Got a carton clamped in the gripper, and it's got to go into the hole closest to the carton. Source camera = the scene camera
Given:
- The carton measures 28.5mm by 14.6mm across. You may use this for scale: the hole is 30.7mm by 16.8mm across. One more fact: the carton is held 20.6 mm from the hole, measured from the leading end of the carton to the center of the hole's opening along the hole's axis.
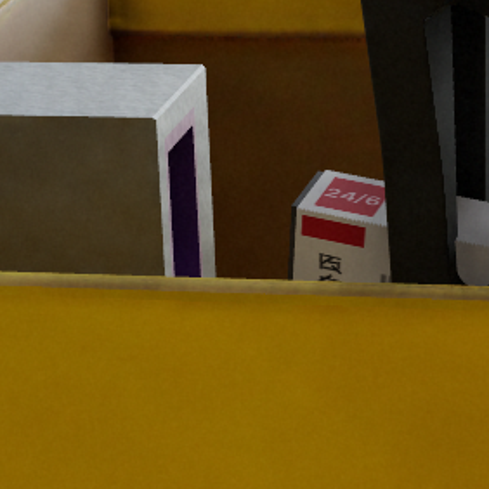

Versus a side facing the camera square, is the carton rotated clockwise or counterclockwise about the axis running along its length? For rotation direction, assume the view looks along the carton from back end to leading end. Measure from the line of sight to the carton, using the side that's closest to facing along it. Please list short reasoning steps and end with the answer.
Across its leading end, its midline runs from x=296, y=343 to x=305, y=186
Square to the camera, that would run from x=282, y=353 to x=318, y=178
So it's rolled about 30° counterclockwise
Final answer: counterclockwise
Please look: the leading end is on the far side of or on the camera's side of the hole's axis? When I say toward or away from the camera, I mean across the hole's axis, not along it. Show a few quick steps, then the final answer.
Leading end at x=300, y=266, hole at x=185, y=228
Gap along the axis ≈ 20.6 mm
Pushed straight in, it lands at x=176, y=262
Its miss has a component of 8.3 px towards the camera
Scale that way ≈ 1.53 px/mm
Offset = 8.3 / 1.53 = 5.4 mm
Final answer: camera's side
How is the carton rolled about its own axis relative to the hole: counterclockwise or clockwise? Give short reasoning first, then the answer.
Across its leading end, its midline runs from x=296, y=343 to x=305, y=186
Matched to the hole, that would run from x=292, y=348 to x=309, y=182
So it's rolled about 9° counterclockwise
Final answer: counterclockwise
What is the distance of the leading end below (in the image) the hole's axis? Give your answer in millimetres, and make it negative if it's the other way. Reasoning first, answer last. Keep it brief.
Leading end at x=300, y=266, hole at x=185, y=228
Gap along the axis ≈ 20.6 mm
Pushed straight in, it lands at x=176, y=262
Its miss has a component of 34.2 px down in the image
Scale that way ≈ 6.17 px/mm
Offset = 34.2 / 6.17 = 5.5 mm
Final answer: 5.5
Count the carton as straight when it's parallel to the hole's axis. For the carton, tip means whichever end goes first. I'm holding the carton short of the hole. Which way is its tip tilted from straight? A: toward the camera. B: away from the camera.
B
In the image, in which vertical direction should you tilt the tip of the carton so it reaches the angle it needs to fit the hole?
Down
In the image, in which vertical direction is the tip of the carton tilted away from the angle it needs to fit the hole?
Up
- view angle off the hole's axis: 76 degrees
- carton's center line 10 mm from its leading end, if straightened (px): x=362, y=267
